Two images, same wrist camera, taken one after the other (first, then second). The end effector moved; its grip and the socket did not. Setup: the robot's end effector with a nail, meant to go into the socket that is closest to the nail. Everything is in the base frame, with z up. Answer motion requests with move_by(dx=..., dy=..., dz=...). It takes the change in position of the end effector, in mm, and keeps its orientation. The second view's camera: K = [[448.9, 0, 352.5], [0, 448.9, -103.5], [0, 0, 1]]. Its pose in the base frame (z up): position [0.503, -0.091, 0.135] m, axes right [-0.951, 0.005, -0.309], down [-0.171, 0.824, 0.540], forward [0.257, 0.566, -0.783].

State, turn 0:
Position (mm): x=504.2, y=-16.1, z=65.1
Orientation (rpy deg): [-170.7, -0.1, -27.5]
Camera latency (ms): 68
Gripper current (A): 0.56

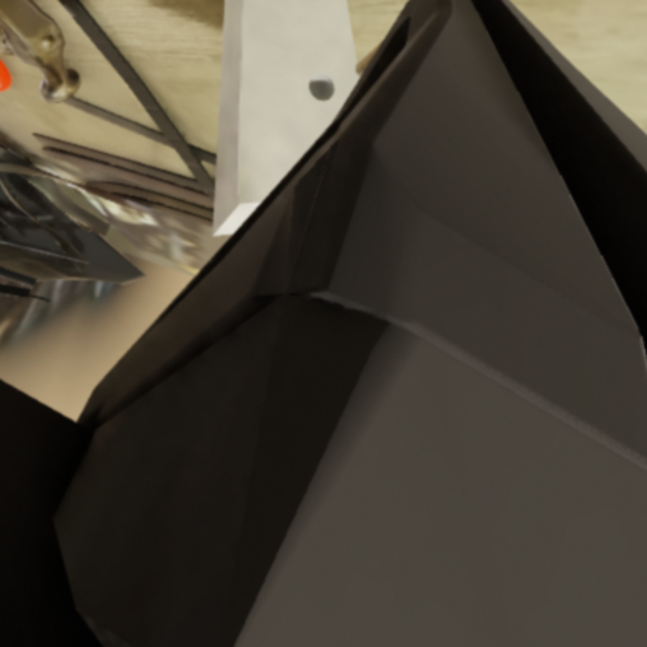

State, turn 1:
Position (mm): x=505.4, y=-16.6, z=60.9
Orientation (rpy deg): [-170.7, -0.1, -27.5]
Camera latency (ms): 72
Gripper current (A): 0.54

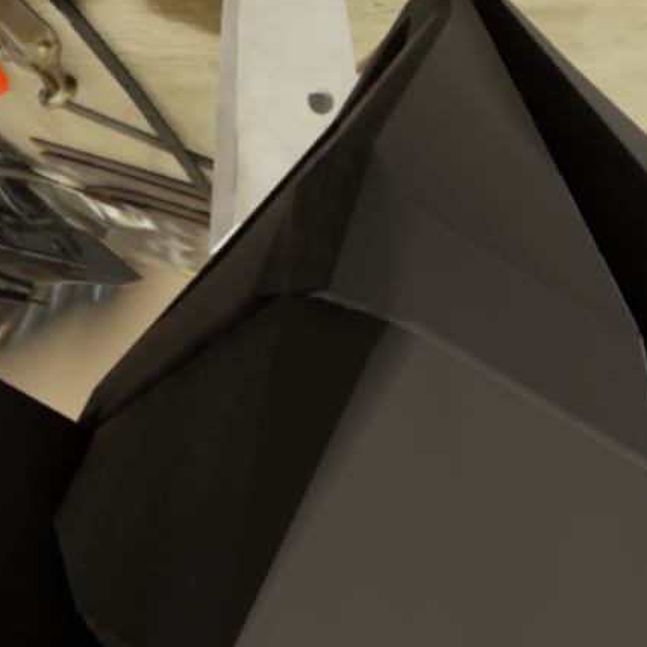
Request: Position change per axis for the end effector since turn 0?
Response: x=1.2, y=-0.5, z=-4.2

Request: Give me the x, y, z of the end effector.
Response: x=505.4, y=-16.6, z=60.9
